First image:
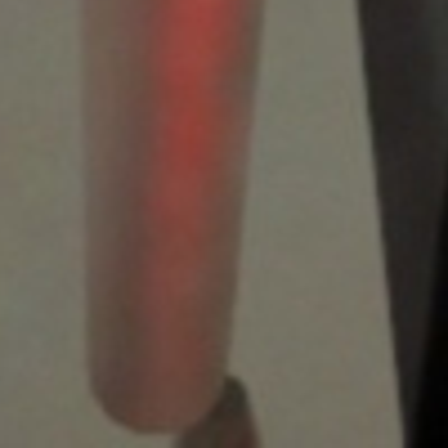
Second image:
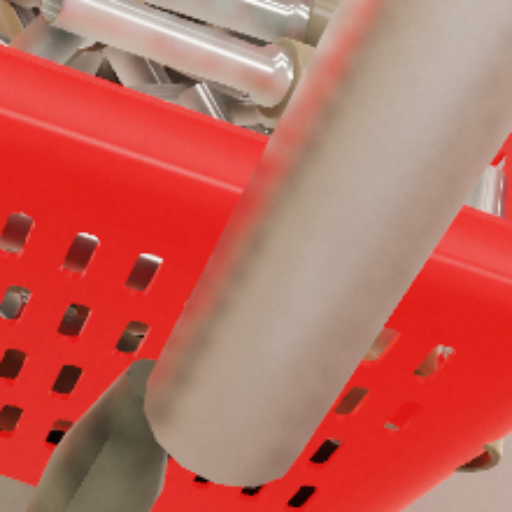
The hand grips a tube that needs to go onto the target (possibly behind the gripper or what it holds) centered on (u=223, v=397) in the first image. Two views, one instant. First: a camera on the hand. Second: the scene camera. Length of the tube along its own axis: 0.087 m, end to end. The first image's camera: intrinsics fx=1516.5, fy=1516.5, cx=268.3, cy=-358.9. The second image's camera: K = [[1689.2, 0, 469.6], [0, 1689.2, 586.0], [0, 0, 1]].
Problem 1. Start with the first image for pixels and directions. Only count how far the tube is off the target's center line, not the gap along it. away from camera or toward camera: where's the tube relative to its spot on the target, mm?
away from camera, 1.6 mm
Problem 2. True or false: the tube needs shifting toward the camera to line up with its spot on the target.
True
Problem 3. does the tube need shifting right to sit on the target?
yes
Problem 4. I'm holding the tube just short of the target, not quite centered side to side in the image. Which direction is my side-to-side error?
Leftward.
